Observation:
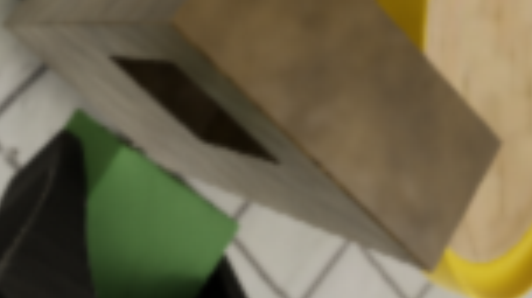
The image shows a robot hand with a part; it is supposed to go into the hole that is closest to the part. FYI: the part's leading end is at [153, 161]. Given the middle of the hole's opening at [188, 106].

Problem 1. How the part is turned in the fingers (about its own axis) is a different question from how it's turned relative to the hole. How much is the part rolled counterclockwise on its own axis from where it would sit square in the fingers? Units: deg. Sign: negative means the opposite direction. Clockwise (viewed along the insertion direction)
1

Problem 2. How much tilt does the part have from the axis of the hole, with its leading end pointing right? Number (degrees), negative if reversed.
-2

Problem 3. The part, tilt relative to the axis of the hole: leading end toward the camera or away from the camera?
toward

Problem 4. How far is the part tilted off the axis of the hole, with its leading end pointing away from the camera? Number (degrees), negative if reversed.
-9

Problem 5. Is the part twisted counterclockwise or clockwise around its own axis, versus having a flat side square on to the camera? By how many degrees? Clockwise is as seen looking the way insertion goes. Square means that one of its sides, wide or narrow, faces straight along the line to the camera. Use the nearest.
27° clockwise

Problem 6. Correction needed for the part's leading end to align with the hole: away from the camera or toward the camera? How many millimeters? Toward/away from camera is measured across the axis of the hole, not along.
Can't tell exactly from this view: somewhere between 8.0 mm toward and 7.0 mm away. A closer look or another angle would help.
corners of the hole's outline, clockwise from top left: [106, 55], [173, 61], [284, 166], [200, 141]
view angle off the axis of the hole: 77°

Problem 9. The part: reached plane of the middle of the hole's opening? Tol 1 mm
no
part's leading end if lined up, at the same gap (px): [152, 157]
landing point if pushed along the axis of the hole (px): [188, 112]
